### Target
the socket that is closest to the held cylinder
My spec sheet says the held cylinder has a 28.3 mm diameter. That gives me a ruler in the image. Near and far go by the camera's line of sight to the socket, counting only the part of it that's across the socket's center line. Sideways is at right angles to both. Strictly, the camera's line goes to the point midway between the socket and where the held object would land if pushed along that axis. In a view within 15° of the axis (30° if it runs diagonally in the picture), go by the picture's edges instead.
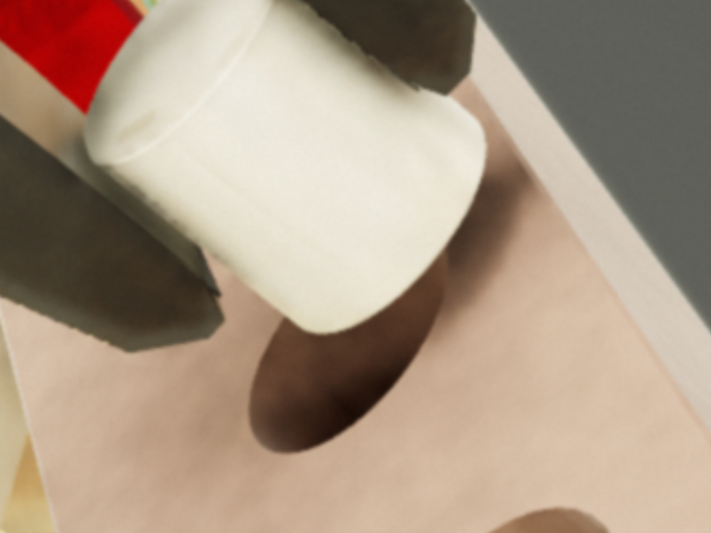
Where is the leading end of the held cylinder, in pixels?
(389, 223)
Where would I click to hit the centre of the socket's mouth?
(346, 337)
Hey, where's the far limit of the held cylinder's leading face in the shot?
(344, 190)
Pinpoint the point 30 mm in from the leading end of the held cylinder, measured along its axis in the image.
(179, 49)
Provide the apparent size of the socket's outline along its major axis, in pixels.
274 px
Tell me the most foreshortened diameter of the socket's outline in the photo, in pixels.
129 px
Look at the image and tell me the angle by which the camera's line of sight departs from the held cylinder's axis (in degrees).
65°
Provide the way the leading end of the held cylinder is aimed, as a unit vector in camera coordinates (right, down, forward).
[0.69, 0.57, 0.45]
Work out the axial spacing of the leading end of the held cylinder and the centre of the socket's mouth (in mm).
7.1 mm
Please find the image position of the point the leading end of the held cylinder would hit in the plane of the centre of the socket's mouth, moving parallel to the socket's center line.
(434, 262)
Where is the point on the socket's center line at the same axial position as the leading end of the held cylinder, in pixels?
(300, 300)
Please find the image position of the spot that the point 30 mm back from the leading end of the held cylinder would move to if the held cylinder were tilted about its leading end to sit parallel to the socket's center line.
(183, 51)
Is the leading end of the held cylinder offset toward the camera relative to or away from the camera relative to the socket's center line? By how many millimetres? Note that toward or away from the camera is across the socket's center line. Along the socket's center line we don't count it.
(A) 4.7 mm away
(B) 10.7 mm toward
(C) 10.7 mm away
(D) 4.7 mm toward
D
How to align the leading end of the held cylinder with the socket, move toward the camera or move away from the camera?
away
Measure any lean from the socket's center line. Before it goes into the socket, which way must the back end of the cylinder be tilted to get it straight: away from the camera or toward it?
The back end must be tilted 2° toward the camera.
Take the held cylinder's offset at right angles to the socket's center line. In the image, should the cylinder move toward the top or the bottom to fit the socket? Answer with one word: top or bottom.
bottom
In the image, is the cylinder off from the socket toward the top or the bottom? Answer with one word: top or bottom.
top
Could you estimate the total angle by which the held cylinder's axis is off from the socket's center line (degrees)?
2°
